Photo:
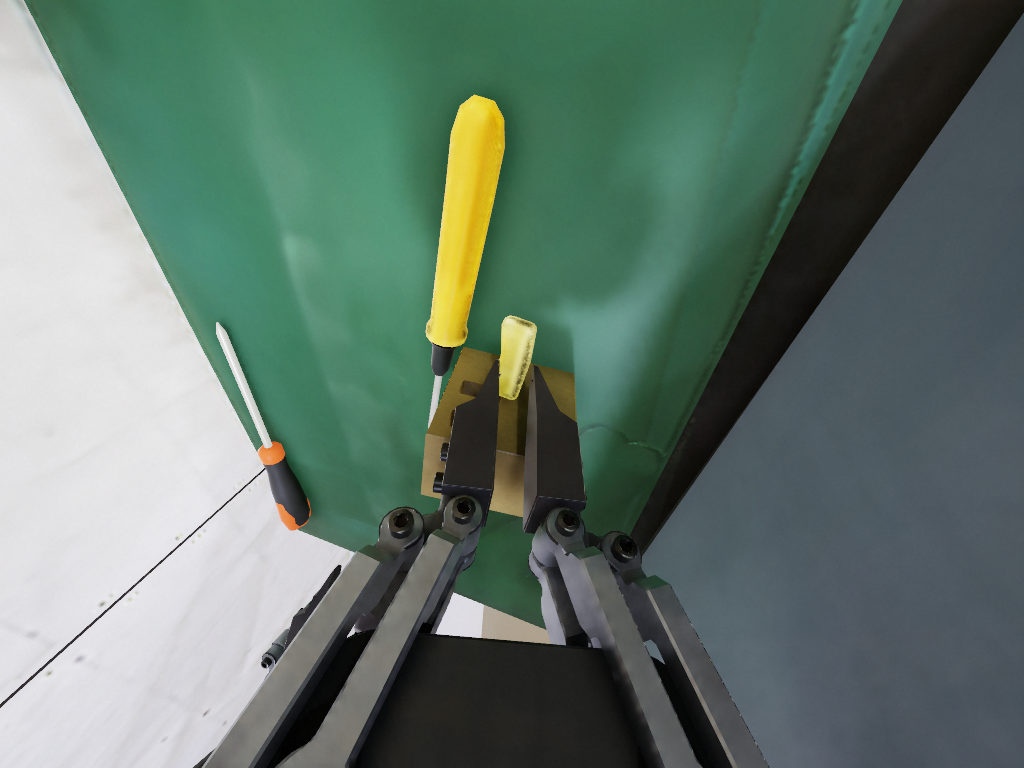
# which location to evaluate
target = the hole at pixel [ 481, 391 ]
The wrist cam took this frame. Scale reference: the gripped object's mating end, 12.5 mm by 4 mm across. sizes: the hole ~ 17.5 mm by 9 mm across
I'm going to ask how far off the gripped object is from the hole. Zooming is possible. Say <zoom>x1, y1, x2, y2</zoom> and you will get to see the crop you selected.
<zoom>430, 310, 560, 440</zoom>
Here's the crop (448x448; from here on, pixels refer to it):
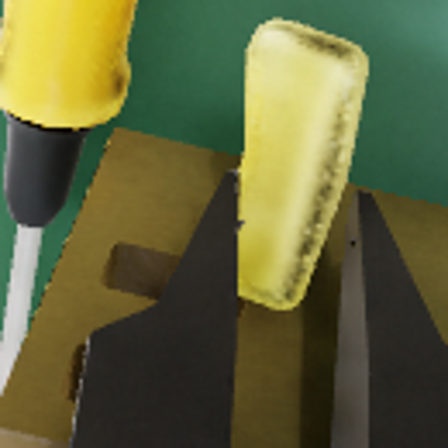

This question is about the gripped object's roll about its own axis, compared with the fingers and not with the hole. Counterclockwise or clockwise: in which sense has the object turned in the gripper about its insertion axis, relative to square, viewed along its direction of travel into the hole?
Clockwise

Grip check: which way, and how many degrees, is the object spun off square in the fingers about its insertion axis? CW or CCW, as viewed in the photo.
CW 13°

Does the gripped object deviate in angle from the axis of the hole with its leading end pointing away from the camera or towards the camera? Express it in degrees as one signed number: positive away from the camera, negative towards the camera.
0

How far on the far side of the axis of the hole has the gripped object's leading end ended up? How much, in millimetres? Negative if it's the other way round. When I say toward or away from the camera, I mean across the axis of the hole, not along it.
0
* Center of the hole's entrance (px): [177, 279]
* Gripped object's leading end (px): [255, 294]
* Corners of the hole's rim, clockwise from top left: [114, 240], [253, 273], [243, 320], [97, 286]
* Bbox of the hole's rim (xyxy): [97, 240, 253, 320]
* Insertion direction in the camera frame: [-0.21, 0.76, 0.61]
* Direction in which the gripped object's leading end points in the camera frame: [-0.21, 0.76, 0.61]
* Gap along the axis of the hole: 1 mm
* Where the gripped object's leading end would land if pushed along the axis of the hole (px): [254, 299]
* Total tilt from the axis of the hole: 0°
